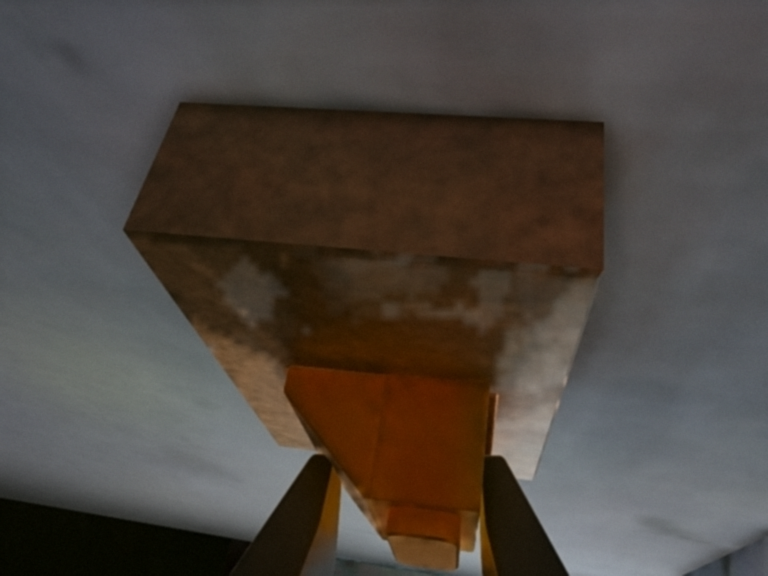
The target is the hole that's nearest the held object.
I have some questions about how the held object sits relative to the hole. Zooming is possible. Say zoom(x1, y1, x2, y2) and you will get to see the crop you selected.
zoom(190, 116, 650, 576)
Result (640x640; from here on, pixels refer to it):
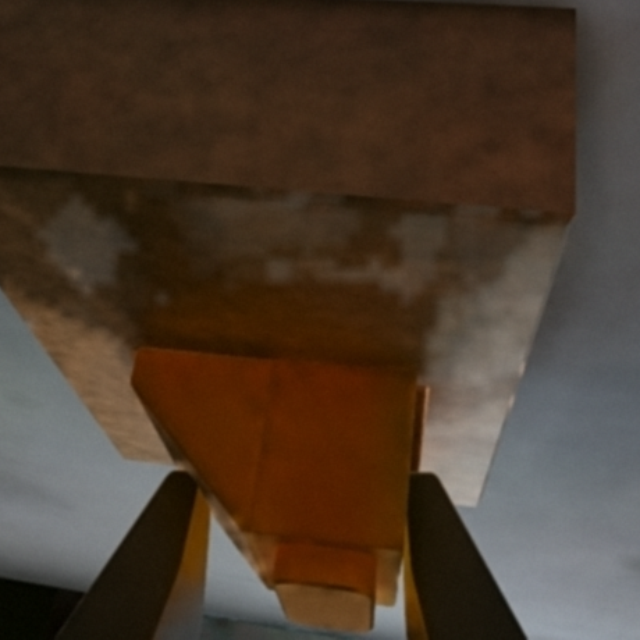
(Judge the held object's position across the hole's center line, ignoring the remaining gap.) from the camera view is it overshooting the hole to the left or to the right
to the left
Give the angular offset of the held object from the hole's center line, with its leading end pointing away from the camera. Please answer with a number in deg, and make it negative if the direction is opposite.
0
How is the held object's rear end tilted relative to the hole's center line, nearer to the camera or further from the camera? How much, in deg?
0 degrees
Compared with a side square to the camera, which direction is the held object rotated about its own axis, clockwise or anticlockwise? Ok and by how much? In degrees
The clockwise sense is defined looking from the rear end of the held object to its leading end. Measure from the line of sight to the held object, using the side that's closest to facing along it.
Anticlockwise, 7 degrees
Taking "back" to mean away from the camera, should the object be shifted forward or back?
back
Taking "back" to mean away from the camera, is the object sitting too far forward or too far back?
too far forward
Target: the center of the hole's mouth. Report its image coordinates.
(287, 422)
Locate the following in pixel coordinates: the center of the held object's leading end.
(284, 408)
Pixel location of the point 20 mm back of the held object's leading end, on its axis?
(261, 572)
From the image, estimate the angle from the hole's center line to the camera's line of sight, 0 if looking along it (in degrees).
71 degrees
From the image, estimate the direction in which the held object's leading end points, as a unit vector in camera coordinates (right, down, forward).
[0.14, -0.85, 0.50]
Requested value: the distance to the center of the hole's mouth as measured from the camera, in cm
12.6 cm
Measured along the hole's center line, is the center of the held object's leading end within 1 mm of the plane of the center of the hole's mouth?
Yes
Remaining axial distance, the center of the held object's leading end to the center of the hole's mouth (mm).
1 mm
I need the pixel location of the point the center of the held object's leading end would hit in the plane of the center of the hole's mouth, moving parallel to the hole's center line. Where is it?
(285, 402)
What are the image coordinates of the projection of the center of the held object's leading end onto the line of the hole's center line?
(286, 427)
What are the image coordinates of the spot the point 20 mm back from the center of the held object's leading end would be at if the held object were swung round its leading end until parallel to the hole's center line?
(257, 571)
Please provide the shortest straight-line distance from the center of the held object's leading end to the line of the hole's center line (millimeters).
7 mm
